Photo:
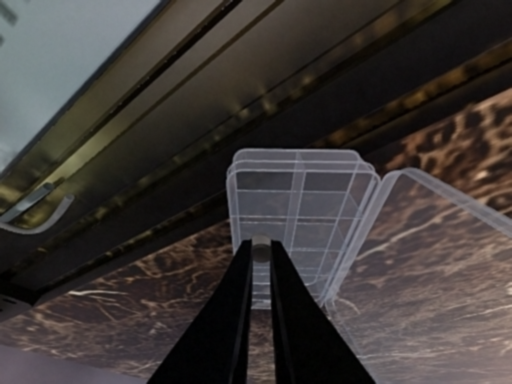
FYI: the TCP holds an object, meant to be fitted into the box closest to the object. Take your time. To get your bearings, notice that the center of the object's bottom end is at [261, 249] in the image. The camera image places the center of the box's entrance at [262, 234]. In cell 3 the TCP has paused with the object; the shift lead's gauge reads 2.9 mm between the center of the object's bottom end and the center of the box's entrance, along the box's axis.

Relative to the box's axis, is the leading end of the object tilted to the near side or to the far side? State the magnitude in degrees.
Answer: 4° to the far side
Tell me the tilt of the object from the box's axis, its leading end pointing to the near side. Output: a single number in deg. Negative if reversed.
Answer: -4
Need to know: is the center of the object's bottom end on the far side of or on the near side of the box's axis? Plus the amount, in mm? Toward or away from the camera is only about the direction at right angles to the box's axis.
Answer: 8.4 mm to the far side
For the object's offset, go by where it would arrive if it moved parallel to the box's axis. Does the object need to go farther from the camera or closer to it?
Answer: Closer to the camera, by 8.4 mm.
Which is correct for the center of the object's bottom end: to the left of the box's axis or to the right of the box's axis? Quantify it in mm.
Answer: 0.7 mm left
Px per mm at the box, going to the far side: 1.3
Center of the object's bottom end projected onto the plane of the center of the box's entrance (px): [261, 244]
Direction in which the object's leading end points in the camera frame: [0.04, -0.55, 0.83]
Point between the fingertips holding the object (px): [261, 248]
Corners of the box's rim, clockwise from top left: [231, 216], [295, 217], [290, 249], [234, 248]
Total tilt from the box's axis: 4°
